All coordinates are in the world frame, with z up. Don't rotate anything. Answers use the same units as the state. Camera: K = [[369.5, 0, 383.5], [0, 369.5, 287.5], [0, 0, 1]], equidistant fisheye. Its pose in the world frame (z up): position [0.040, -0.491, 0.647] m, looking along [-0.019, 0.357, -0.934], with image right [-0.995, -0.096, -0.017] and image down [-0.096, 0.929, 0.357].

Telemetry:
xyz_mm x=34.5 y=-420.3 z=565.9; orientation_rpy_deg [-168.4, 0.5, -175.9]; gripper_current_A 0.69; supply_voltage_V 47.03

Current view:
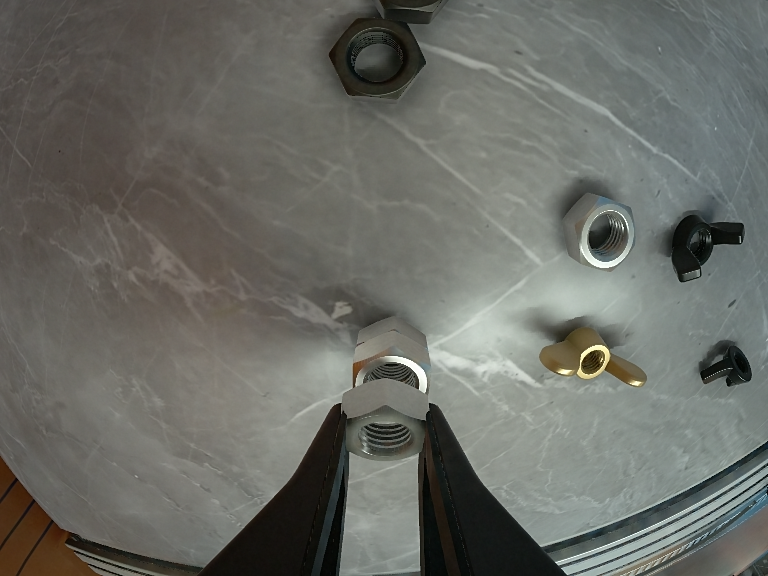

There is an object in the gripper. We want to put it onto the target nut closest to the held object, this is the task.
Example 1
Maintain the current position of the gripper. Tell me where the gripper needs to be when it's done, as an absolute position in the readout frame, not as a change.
x=34.5 y=-420.3 z=565.9
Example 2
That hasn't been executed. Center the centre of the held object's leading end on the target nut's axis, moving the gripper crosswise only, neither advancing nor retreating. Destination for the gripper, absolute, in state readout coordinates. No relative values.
x=33.0 y=-422.9 z=565.9
